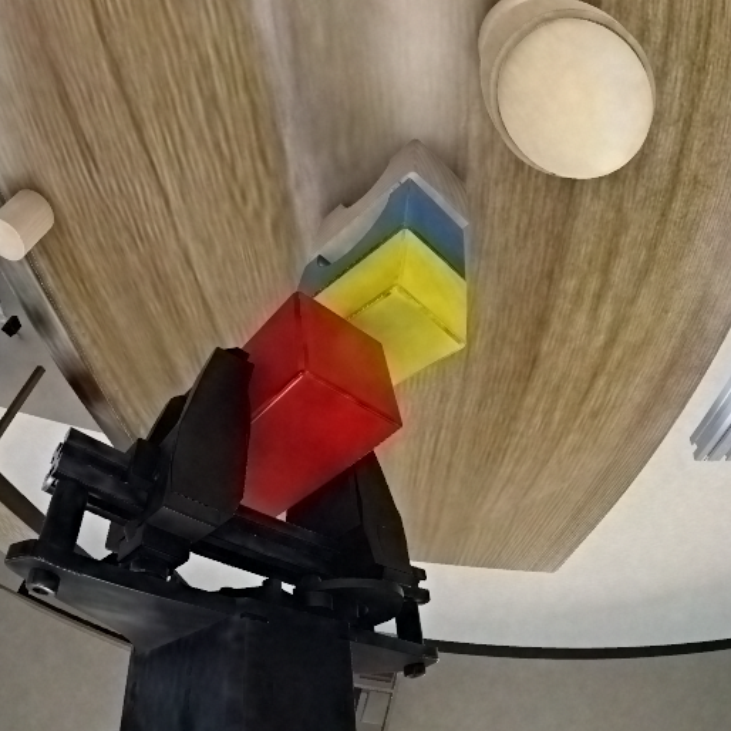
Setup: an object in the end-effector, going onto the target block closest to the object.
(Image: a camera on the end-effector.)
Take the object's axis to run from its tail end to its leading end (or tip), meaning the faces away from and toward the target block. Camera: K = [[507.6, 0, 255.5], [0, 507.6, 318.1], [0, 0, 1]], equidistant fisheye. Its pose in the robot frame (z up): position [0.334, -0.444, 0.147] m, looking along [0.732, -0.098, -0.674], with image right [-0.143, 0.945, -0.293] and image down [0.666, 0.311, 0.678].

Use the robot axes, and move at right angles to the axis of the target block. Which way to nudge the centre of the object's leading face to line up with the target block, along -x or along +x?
-x

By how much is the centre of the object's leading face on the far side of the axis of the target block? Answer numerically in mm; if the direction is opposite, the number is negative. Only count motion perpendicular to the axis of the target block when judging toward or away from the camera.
+3.1

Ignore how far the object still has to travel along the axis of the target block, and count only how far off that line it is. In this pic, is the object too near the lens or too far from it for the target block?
Too far

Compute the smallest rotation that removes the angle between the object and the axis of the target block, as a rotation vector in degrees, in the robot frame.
[14, 11, 0]

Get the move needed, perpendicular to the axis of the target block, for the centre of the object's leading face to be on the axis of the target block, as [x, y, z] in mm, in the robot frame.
[-4.6, 22.5, 0.0]

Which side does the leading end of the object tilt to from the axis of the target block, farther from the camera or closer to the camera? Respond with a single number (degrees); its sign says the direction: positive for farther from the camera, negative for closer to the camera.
+11

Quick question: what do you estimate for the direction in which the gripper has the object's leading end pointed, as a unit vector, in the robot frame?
[0.19, -0.24, -0.95]

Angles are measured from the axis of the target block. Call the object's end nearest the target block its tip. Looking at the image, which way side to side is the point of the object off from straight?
Left

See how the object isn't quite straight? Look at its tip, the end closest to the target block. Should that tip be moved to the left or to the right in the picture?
Right

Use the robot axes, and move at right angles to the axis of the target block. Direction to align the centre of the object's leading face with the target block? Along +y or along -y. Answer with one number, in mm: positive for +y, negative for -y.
+22.5
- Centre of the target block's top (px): (358, 363)
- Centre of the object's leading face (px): (272, 384)
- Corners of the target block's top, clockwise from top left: (262, 375), (396, 283), (469, 348), (329, 421)
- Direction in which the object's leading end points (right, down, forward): [0.02, -0.59, 0.81]
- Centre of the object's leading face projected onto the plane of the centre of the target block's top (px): (284, 349)
